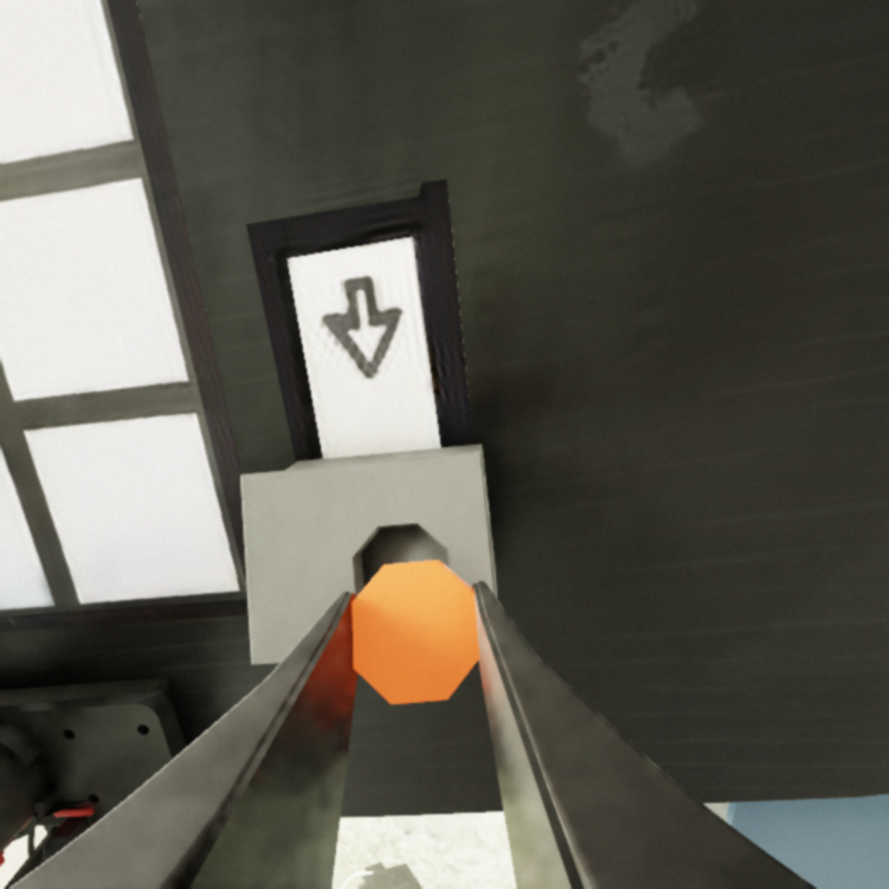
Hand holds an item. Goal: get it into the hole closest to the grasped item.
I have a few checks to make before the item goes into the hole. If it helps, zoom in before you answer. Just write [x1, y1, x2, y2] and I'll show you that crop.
[330, 490, 600, 760]
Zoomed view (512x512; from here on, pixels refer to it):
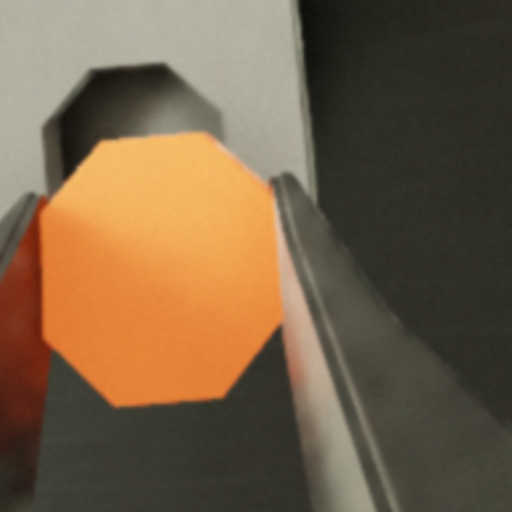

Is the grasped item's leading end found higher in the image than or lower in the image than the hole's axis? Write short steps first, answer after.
Leading end at (171, 244), hole at (134, 158)
Gap along the axis ≈ 33.5 mm
Pushed straight in, it lands at (196, 188)
Its miss has a component of 29.7 px toward the bottom of the picture
Scale that way ≈ 5.82 px/mm
Offset = 29.7 / 5.82 = 5.1 mm
=> lower

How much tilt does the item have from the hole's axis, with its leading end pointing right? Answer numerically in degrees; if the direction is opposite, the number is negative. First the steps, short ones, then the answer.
Leading end at (171, 244)
10 mm back along its center line: (165, 254)
If it were straight, that would be at (160, 267)
The difference has a component of 4.8 px right
At about 7.82 px/mm, that's 4.8 / 7.82 = 0.6 mm
Its tail end leans asin(0.6 / 10) = 3° that way, so its leading end points left
=> -3

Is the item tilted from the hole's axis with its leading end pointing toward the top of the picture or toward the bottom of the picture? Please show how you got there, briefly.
Leading end at (171, 244)
10 mm back along its center line: (165, 254)
If it were straight, that would be at (160, 267)
The difference has a component of 12.6 px toward the top of the picture
At about 8.08 px/mm, that's 12.6 / 8.08 = 1.6 mm
Its tail end leans asin(1.6 / 10) = 9° that way, so its leading end points toward the bottom of the picture
=> down

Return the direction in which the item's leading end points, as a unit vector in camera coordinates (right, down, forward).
[0.02, 0.23, 0.97]

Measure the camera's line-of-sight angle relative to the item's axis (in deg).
8°
